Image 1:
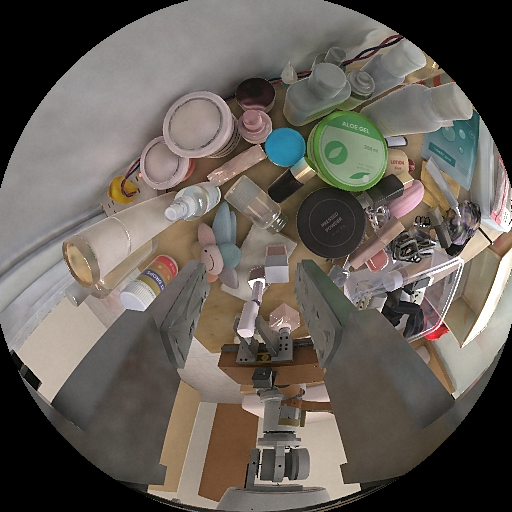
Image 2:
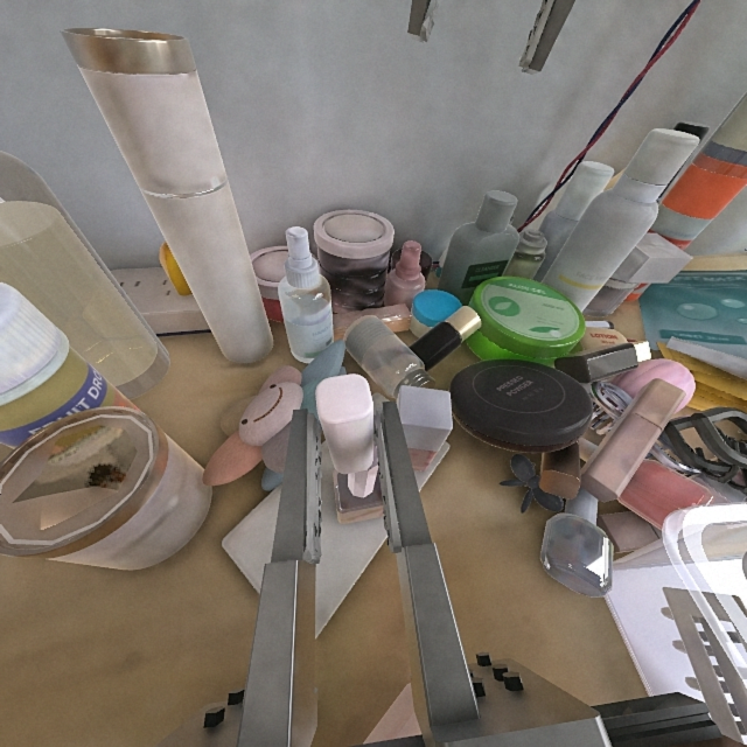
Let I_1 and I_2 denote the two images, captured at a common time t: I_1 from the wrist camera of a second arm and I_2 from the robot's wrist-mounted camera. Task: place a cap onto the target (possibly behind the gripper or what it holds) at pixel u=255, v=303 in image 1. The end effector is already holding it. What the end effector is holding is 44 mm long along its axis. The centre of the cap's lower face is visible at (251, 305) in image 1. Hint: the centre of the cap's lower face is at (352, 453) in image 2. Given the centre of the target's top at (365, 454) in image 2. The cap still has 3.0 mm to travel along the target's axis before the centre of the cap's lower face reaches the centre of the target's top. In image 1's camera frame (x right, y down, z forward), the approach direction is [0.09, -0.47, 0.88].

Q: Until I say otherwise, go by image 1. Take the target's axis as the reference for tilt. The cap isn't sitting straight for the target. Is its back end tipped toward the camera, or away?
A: Away
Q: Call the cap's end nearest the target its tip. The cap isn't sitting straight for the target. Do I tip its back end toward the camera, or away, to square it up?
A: Toward
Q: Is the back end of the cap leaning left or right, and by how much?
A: Left, 3°
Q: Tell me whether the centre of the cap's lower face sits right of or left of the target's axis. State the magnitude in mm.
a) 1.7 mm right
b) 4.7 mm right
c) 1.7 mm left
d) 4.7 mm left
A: d
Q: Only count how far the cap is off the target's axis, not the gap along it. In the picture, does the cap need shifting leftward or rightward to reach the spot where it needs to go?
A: It needs shifting rightward.
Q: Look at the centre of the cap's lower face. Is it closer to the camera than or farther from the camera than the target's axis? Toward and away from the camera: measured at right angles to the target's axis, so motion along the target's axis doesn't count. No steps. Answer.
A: farther
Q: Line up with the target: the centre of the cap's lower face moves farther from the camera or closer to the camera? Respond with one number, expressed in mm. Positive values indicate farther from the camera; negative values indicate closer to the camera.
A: -2.9
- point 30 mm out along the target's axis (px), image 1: (253, 320)
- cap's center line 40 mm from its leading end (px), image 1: (245, 331)
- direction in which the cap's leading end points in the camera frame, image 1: [0.15, -0.49, 0.86]
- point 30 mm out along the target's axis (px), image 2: (369, 418)
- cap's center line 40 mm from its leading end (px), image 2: (344, 402)
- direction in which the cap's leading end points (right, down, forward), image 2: [0.00, 0.61, 0.79]
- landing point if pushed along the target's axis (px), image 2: (352, 456)
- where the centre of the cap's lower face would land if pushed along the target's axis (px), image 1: (251, 304)
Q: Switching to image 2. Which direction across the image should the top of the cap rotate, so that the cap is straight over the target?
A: Right
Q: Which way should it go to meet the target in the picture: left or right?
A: Right
